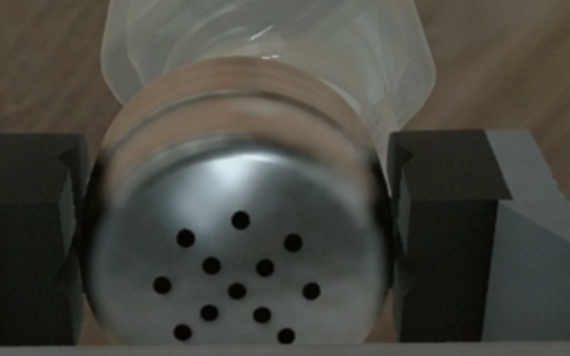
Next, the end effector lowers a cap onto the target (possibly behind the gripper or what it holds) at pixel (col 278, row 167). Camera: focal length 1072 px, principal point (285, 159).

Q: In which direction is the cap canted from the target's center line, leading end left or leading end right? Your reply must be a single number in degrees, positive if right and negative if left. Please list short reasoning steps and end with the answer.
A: Leading end at (238, 195)
20 mm back along its center line: (237, 278)
If it were straight, that would be at (240, 300)
The difference has a component of 1.6 px left
At about 10.42 px/mm, that's 1.6 / 10.42 = 0.2 mm
Its tail end leans asin(0.2 / 20) = 1° that way, so its leading end points right
=> +1
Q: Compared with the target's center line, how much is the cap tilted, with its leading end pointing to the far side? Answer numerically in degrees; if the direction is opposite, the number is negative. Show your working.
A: Leading end at (238, 195)
20 mm back along its center line: (237, 278)
If it were straight, that would be at (240, 300)
The difference has a component of 20.7 px to the near side
At about 8.57 px/mm, that's 20.7 / 8.57 = 2.4 mm
Its tail end leans asin(2.4 / 20) = 7° that way, so its leading end points to the far side
=> +7
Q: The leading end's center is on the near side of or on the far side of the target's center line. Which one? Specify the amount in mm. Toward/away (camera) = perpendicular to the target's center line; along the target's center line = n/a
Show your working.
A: Leading end at (238, 195), target at (278, 167)
Gap along the axis ≈ 7.6 mm
Pushed straight on, it lands at (238, 163)
Its miss has a component of 5.4 px to the near side
Scale that way ≈ 7.35 px/mm
Offset = 5.4 / 7.35 = 0.7 mm
=> near side, 0.7 mm
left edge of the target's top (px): (151, 173)
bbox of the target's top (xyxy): [152, 51, 402, 270]
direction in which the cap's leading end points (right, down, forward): [-0.03, -0.37, 0.93]
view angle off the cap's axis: 23 deg
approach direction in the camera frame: [-0.05, -0.47, 0.88]
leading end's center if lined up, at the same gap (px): (281, 199)
